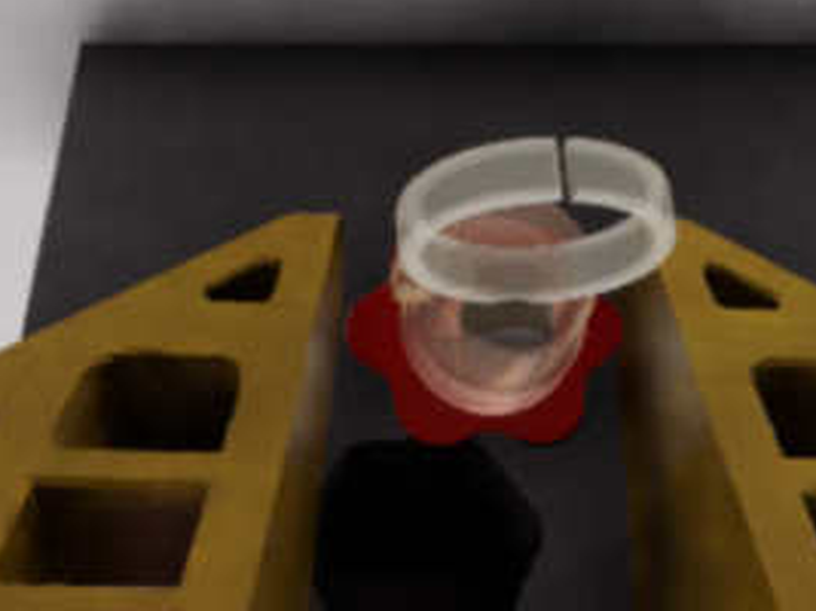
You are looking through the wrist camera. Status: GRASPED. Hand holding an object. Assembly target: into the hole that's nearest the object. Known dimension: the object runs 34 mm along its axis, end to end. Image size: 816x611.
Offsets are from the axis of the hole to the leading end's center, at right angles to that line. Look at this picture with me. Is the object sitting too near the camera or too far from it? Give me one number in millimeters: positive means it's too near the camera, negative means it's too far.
-6.7 mm
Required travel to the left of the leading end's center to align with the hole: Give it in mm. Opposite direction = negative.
3.0
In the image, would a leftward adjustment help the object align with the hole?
Yes
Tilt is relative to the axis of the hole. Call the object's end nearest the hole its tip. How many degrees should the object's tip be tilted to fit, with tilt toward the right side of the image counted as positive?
6°
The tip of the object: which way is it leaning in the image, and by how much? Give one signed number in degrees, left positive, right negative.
6°
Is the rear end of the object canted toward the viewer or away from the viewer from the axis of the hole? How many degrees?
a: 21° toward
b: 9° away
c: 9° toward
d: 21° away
c
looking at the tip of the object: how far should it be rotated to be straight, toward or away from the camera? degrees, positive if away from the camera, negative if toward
-9°
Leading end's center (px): [481, 338]
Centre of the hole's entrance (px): [418, 536]
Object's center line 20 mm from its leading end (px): [526, 247]
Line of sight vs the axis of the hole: 22°
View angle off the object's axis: 22°
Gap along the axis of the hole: 27.6 mm
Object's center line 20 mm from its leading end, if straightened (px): [504, 208]
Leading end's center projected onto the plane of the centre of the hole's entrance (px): [457, 476]
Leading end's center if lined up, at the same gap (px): [437, 403]
